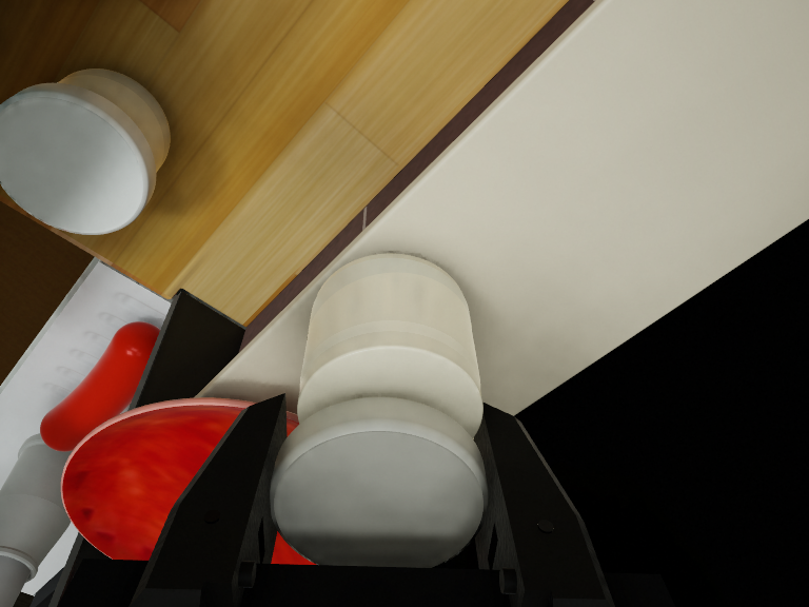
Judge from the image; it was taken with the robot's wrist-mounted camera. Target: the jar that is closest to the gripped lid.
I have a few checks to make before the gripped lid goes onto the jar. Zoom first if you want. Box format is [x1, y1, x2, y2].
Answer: [200, 230, 540, 570]
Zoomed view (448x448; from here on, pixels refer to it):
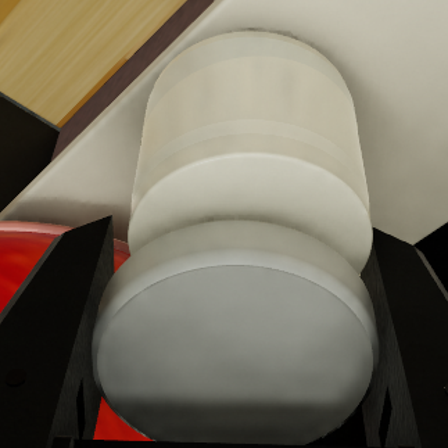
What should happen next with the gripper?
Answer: Tilt the gripped lid's back end 8 degrees away from the camera, pivoting on its leading end. Move the gripped lid 2 mm right and 13 mm towards the camera. Then push it straight on.
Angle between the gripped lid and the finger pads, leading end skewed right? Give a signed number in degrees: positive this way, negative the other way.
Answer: 0
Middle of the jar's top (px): [250, 246]
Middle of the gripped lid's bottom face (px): [236, 327]
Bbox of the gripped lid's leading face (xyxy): [98, 218, 373, 418]
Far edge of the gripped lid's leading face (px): [236, 418]
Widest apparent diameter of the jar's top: 244 px
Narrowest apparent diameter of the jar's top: 165 px
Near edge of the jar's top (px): [252, 153]
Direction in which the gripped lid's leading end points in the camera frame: [-0.02, -0.49, 0.87]
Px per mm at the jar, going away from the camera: 4.3
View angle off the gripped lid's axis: 46 degrees
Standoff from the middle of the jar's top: 6 mm
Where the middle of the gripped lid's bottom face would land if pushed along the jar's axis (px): [237, 297]
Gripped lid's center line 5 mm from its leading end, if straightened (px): [236, 353]
